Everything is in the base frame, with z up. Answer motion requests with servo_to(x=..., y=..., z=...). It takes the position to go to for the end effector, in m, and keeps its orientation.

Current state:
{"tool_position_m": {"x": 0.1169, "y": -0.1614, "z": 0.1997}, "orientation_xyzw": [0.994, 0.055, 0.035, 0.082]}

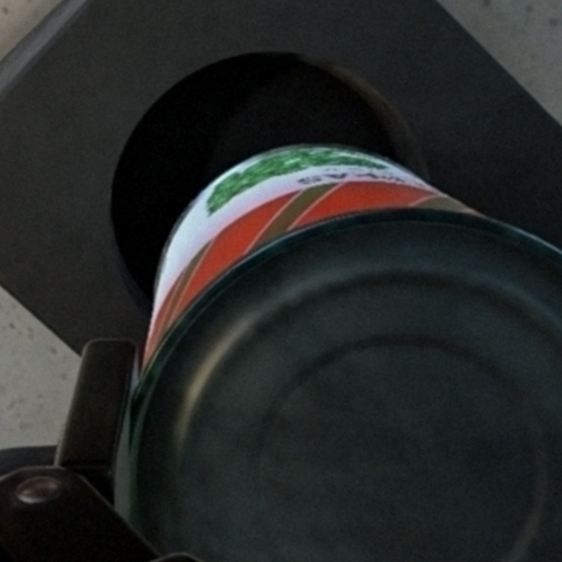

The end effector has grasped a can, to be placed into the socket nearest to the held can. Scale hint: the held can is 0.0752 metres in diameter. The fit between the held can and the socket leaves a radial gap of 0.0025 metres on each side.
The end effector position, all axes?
{"x": 0.1169, "y": -0.1614, "z": 0.1997}
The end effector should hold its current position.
servo_to(x=0.1169, y=-0.1614, z=0.1997)
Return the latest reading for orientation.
[0.994, 0.055, 0.035, 0.082]
